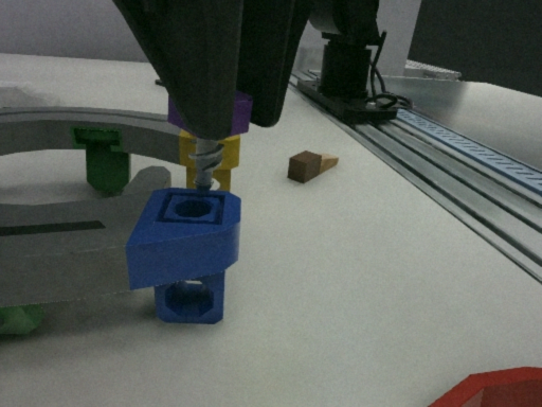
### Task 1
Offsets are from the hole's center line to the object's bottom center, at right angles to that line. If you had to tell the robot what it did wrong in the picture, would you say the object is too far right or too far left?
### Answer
I'd say it's too far right.
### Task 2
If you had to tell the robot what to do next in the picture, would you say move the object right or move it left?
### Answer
I'd say move it left.
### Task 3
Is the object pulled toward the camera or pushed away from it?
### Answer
pushed
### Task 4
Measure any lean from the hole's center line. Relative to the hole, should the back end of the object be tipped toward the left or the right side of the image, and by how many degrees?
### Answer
Toward the left side, 4 degrees
